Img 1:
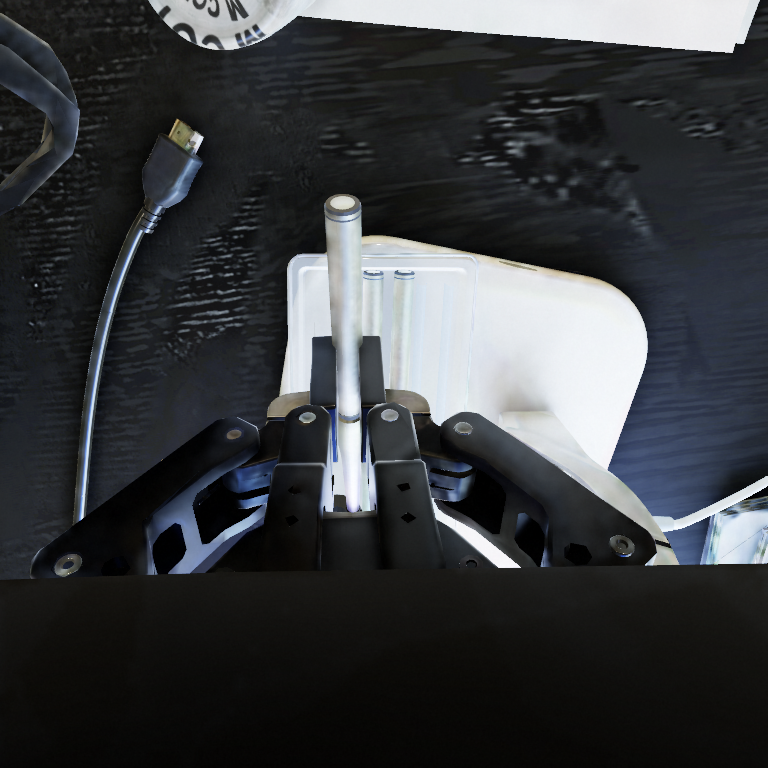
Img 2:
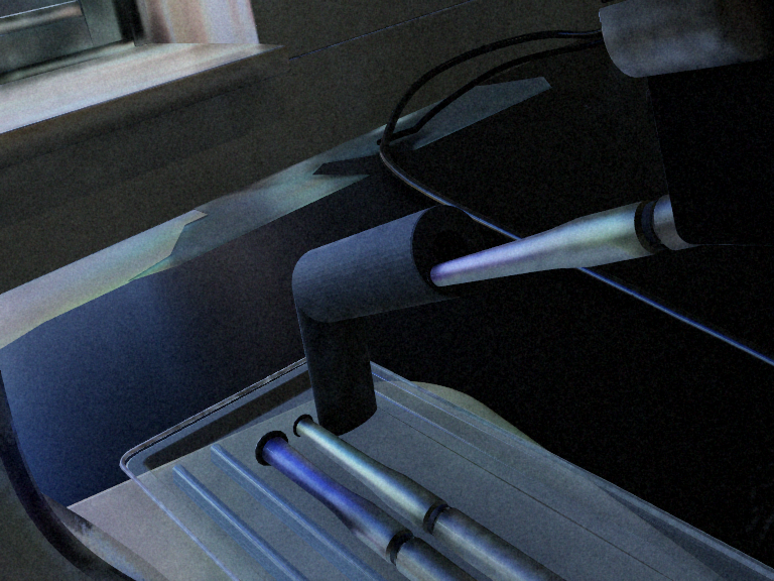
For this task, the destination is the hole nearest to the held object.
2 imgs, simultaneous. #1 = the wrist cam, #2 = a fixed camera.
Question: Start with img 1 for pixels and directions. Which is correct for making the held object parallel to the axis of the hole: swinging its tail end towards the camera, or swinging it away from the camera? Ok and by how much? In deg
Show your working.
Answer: If it were straight, the held object would be seen about 32° from end-on
It's seen about 33° from end-on
Its tail end leans 33 - 32 = 1° away from the camera, so its leading end points towards the camera
=> Towards, 1 degree
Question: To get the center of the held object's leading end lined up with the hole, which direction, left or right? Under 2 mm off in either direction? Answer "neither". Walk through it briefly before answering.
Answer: Leading end at (353, 508), hole at (336, 517)
Gap along the axis ≈ 0.4 mm
Pushed straight in, it lands at (353, 509)
Its miss has a component of 16.6 px right
Scale that way ≈ 2.47 px/mm
Offset = 16.6 / 2.47 = 6.7 mm
=> Left
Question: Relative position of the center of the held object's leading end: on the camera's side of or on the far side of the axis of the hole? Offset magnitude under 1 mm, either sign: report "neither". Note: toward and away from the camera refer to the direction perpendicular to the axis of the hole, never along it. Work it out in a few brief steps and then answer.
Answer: Img 1: leading end at (353, 508), hole at (336, 517)
Img 2: leading end at (436, 275), hole at (450, 250)
Let g be the gap along the axis, d the offset away from img 1's camera, and s the offset to the right in img 1
s ≈ 6.7 mm
In img 1 it looks 3.3 mm out along the axis: 0.52 g + 0.85 d - 0.02 s = 3.3
In img 2 it looks 4.6 mm across the axis (down is positive): 0.99 d + 0.14 s = 4.6
Solving: g = 0.6 mm, d = 3.7 mm
=> Far side
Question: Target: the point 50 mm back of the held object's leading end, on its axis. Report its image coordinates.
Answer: (350, 429)
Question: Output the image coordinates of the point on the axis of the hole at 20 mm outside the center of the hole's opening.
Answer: (336, 489)
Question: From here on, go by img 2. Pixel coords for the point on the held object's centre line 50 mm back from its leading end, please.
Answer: (610, 236)
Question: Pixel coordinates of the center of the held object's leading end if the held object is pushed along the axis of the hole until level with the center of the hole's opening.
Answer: (435, 275)
